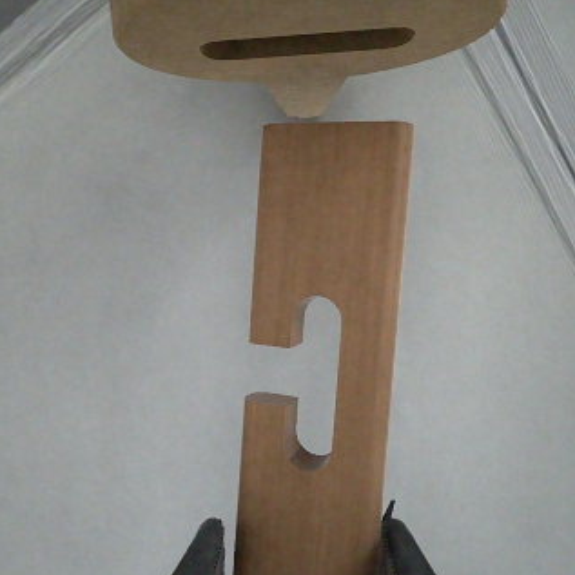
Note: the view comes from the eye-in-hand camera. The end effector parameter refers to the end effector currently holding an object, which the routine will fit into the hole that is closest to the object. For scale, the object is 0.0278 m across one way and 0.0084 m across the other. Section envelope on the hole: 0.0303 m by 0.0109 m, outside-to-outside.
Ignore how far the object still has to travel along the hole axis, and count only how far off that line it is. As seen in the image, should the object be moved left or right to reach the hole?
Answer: Left

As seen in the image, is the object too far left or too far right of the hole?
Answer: Too far right

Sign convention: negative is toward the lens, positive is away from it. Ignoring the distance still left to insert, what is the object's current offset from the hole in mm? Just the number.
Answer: 18.1

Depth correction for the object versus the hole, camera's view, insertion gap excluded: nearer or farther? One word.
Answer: nearer

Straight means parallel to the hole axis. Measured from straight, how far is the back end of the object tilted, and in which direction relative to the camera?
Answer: 10°, toward the camera

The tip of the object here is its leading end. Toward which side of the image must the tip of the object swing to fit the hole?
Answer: Left
